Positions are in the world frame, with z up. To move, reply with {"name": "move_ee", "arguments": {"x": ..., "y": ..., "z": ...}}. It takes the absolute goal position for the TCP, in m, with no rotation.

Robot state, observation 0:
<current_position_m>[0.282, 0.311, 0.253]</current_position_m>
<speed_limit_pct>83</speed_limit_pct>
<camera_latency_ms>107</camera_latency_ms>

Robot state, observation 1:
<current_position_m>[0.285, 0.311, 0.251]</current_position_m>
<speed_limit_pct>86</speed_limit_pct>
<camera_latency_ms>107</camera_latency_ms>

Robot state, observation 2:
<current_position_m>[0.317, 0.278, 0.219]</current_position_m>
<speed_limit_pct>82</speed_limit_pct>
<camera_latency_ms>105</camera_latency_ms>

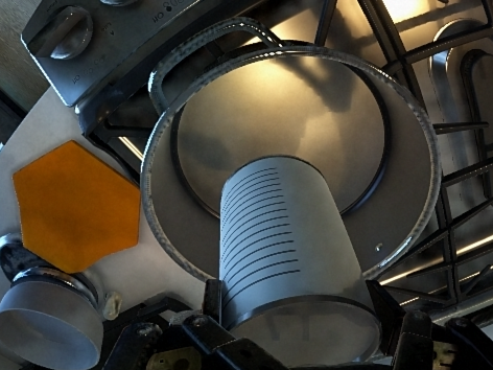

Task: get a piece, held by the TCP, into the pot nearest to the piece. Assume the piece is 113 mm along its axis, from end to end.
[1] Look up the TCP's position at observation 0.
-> [0.282, 0.311, 0.253]
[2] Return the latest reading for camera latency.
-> 105 ms
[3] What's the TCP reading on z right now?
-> 0.219
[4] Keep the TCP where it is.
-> {"name": "move_ee", "arguments": {"x": 0.317, "y": 0.278, "z": 0.219}}
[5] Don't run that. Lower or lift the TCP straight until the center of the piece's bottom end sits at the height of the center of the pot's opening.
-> {"name": "move_ee", "arguments": {"x": 0.317, "y": 0.278, "z": 0.210}}
